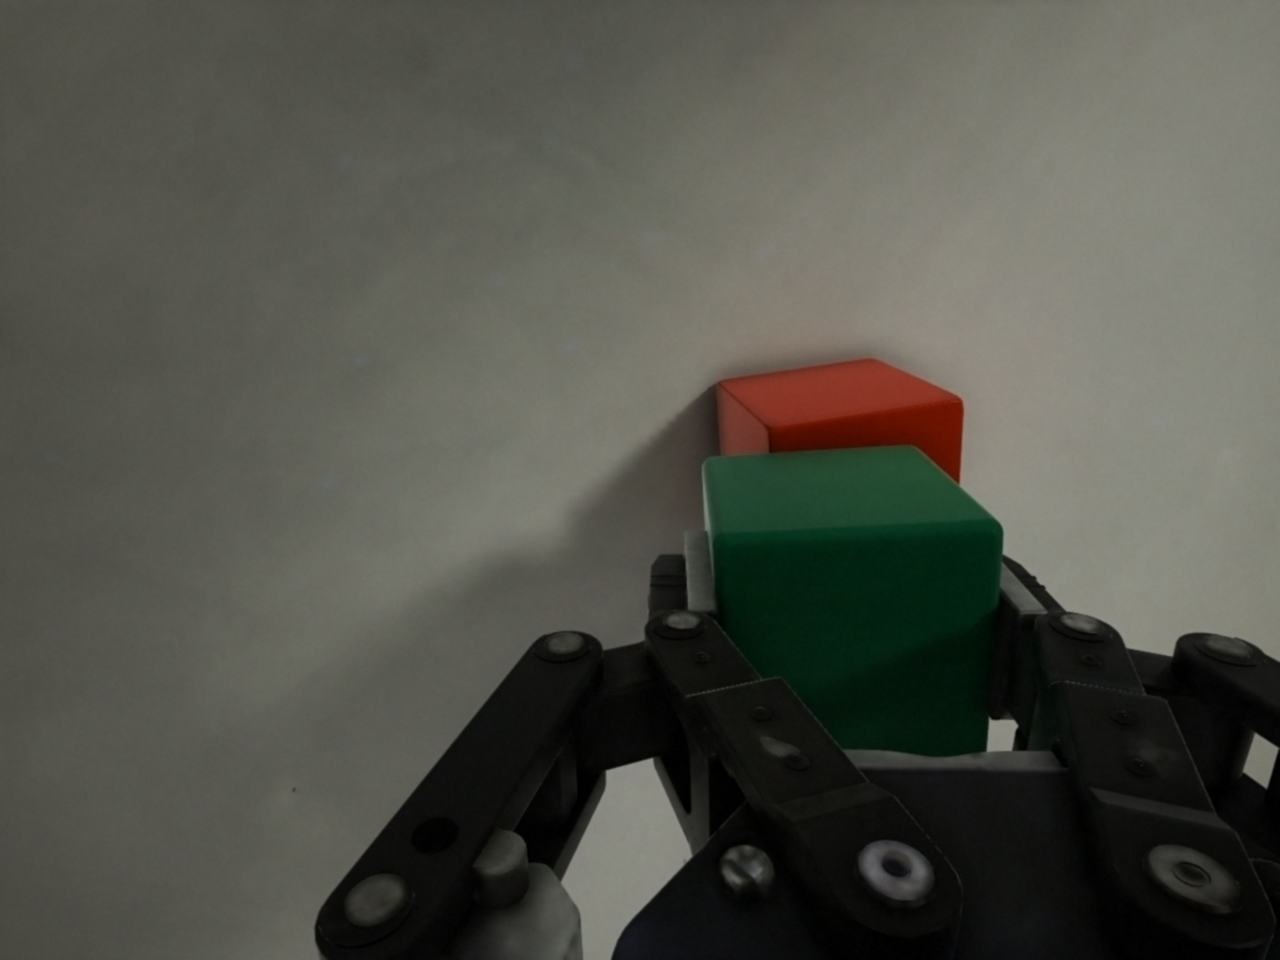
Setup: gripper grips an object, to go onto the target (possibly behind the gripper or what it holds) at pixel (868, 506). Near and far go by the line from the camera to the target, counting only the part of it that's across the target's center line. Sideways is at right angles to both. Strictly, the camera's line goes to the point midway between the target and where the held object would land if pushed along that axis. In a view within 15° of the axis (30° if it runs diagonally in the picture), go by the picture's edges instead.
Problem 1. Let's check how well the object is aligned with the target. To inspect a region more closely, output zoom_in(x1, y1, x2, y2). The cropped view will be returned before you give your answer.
zoom_in(420, 210, 1020, 810)
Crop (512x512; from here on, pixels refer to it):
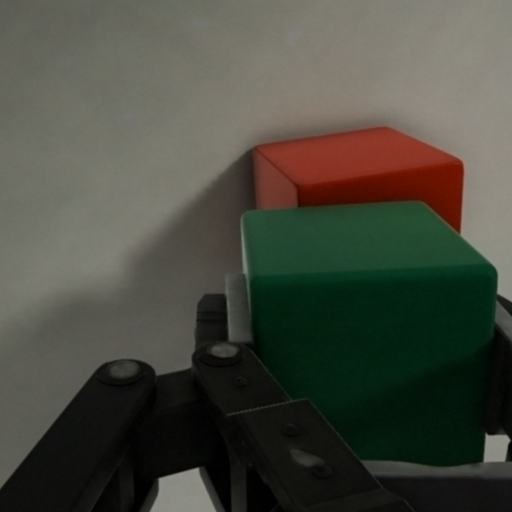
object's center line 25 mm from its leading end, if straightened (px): [368, 334]
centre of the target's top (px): [382, 253]
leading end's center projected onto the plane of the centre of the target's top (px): [324, 280]

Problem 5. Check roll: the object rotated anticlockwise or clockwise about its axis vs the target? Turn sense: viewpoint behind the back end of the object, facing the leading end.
clockwise

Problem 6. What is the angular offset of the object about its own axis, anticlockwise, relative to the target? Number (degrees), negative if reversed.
-2
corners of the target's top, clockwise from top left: [297, 185], [466, 160], [457, 312], [303, 340]

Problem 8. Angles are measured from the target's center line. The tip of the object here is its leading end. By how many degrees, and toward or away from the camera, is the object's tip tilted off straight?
10 degrees, away from the camera.
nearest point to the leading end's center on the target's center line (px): [391, 261]
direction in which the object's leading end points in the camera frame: [0.05, -0.31, 0.95]
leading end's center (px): [331, 289]
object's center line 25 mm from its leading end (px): [348, 330]
